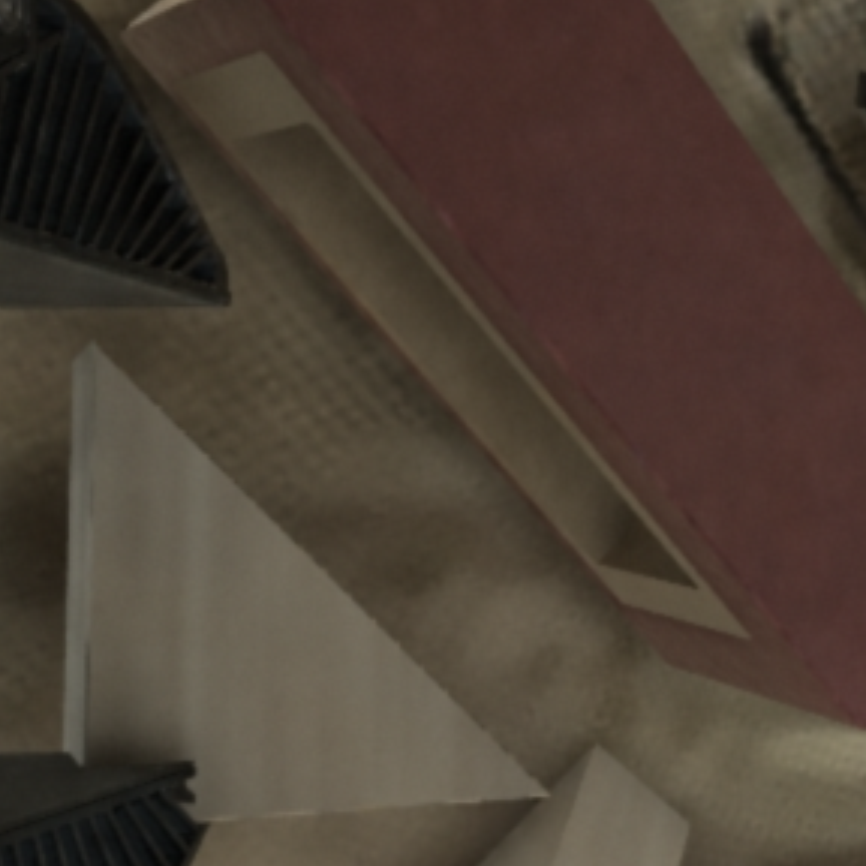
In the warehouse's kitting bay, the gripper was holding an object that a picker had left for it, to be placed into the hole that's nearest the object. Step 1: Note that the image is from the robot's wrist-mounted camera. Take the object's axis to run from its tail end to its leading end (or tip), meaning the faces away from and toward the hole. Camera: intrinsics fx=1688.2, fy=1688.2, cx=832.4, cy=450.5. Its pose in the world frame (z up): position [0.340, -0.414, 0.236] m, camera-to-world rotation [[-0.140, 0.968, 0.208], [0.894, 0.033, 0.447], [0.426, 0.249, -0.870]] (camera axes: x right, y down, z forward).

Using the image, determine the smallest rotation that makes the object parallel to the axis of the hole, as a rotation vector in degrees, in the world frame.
[-1, -1, 1]
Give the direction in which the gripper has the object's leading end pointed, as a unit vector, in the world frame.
[-0.67, 0.70, -0.23]
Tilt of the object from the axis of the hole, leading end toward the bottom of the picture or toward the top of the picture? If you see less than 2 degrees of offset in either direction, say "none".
none
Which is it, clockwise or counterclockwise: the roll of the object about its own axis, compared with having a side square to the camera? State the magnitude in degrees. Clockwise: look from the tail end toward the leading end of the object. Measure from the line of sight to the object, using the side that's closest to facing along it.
clockwise, 9 degrees
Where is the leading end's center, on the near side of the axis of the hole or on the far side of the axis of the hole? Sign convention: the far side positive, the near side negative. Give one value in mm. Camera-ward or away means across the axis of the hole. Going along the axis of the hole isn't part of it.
-1.7
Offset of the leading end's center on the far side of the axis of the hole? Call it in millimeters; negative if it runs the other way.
-1.7
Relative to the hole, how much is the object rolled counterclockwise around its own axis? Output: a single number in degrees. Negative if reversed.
10
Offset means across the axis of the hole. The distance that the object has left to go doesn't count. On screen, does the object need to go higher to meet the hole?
Yes
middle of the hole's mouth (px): (472, 372)
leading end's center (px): (314, 578)
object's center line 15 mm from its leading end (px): (215, 674)
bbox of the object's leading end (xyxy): [73, 339, 554, 796]
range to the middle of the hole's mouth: 21.2 cm
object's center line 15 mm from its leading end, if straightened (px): (217, 676)
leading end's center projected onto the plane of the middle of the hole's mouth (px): (499, 392)
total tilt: 1 degree
